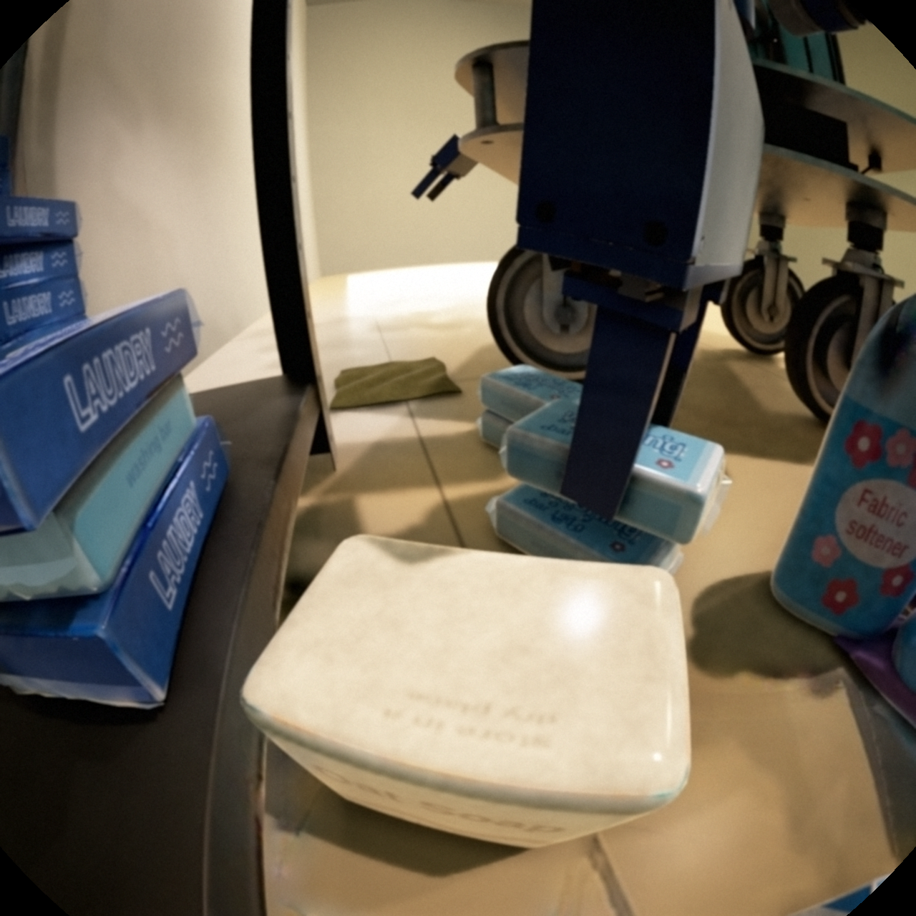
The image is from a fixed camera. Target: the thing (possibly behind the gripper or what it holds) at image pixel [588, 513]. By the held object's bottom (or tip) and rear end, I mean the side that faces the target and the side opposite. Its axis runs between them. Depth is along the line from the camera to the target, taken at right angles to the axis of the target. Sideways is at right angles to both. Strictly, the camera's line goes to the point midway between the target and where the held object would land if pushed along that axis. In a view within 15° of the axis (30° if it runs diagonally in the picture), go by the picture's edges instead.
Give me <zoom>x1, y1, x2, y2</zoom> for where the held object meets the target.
<zoom>460, 340, 850, 730</zoom>
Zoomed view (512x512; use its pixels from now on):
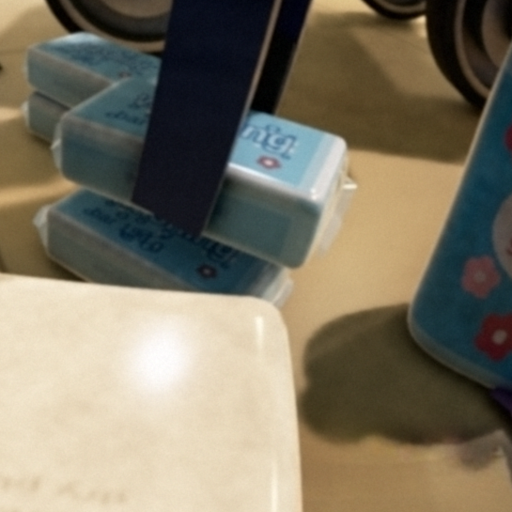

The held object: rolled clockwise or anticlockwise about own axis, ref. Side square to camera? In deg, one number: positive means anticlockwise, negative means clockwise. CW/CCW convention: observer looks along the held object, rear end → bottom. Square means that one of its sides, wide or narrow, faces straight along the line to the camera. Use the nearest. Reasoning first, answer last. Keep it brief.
Across its bottom, its midline runs from [94, 155] to [314, 236]
Square to the camera, that would run from [78, 172] to [317, 212]
So it's rolled about 19° clockwise
So: -19

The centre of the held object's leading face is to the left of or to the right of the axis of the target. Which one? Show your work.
Bottom at [198, 192], target at [168, 227]
Gap along the axis ≈ 22.9 mm
Pushed straight on, it lands at [189, 240]
Its miss has a component of 22.9 px to the right
Scale that way ≈ 2.43 px/mm
Offset = 22.9 / 2.43 = 9.4 mm
So: Right

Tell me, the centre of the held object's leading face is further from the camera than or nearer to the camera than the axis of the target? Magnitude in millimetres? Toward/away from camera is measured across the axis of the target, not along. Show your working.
Bottom at [198, 192], target at [168, 227]
Gap along the axis ≈ 22.9 mm
Pushed straight on, it lands at [189, 240]
Its miss has a component of 9.9 px nearer to the camera
Scale that way ≈ 1.49 px/mm
Offset = 9.9 / 1.49 = 6.6 mm
So: Nearer, 6.6 mm

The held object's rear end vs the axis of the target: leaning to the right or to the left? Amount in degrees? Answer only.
0 degrees

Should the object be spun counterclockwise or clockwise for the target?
Clockwise

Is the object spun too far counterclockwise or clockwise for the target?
Counterclockwise
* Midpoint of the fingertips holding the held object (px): [203, 174]
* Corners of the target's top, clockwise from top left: [46, 206], [115, 164], [291, 246], [238, 313]
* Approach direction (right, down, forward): [0.05, 0.87, 0.50]
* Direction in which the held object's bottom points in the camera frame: [0.06, 0.87, 0.50]
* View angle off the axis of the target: 53 degrees
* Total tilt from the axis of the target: 0 degrees
